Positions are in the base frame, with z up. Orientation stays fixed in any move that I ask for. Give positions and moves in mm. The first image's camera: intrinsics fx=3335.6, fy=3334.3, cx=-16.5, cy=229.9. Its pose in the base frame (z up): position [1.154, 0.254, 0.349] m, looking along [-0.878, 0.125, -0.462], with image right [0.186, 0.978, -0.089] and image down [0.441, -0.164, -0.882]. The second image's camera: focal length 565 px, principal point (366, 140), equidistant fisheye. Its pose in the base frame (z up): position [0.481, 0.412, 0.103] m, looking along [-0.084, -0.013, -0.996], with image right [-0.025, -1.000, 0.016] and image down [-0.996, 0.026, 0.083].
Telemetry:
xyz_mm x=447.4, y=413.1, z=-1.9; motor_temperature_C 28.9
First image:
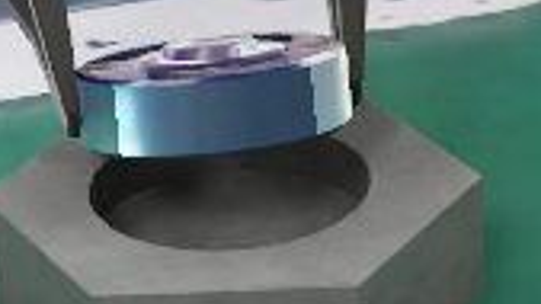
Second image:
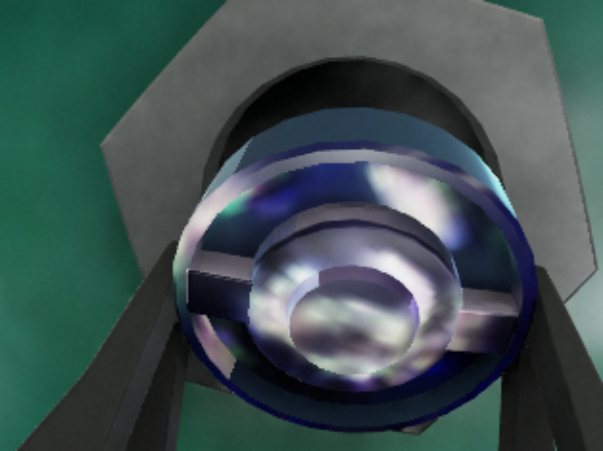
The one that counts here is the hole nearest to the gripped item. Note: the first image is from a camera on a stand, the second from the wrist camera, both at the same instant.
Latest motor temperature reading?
28.9 C
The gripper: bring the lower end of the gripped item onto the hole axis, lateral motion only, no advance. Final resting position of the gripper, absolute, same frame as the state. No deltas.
x=454.6, y=413.7, z=-1.9
